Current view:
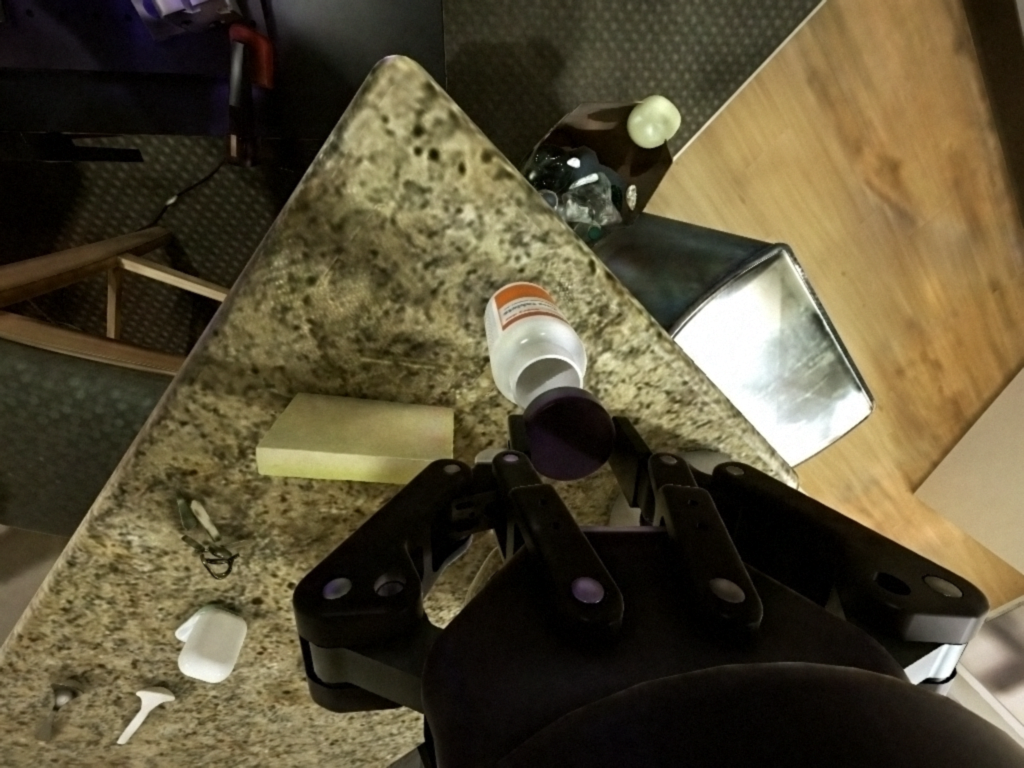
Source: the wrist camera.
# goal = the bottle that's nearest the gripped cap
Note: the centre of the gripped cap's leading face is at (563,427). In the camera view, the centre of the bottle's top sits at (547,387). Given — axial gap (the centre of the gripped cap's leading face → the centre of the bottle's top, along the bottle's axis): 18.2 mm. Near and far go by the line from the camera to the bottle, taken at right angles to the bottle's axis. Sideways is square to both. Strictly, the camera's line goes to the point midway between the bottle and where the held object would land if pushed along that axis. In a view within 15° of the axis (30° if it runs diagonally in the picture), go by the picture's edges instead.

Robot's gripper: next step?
Swing the gripped cap's rear end 10.2 degrees farther from the camera, pivoting on its leading end. Move the gripped cap 11.4 mm closer to the camera. Then slide it straight on.

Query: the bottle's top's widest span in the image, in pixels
72 px

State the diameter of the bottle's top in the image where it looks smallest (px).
61 px

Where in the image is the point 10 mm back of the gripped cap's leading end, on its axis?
(567,437)

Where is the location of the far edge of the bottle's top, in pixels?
(558,415)

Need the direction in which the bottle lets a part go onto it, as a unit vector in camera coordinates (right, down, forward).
[-0.11, -0.48, 0.87]

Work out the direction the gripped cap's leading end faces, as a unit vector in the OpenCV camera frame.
[-0.05, -0.33, 0.94]

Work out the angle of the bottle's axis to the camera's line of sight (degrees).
31.7 degrees

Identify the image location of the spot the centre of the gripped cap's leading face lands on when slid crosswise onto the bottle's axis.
(556,408)

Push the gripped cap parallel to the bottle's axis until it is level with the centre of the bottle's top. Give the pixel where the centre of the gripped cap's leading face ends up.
(555,405)
